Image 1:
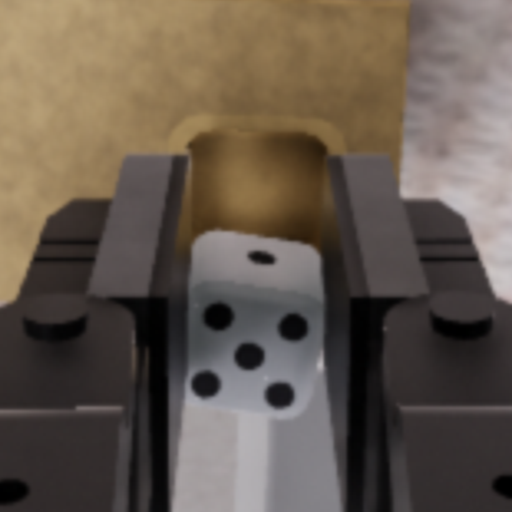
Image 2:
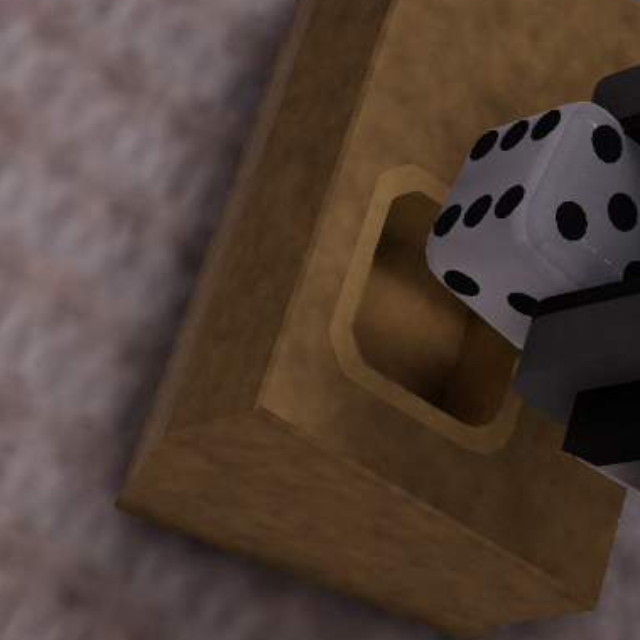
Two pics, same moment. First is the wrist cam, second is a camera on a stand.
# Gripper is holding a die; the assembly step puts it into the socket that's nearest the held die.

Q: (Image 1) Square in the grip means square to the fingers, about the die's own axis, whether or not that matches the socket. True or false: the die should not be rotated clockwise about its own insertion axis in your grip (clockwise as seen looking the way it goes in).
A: True
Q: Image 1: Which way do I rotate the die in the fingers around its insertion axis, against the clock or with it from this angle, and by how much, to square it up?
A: Against the clock, 10°
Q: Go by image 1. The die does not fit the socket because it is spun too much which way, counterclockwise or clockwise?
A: clockwise
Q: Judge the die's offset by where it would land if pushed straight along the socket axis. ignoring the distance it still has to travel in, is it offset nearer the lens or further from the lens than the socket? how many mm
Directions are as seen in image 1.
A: further from the lens, 5.5 mm
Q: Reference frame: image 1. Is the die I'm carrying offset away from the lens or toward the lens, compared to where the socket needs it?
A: It's offset away from the lens.
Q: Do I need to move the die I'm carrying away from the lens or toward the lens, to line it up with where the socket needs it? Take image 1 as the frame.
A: I need to move it toward the lens.
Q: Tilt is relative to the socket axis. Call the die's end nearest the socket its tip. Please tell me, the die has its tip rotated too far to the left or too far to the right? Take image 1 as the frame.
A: Too far to the left.
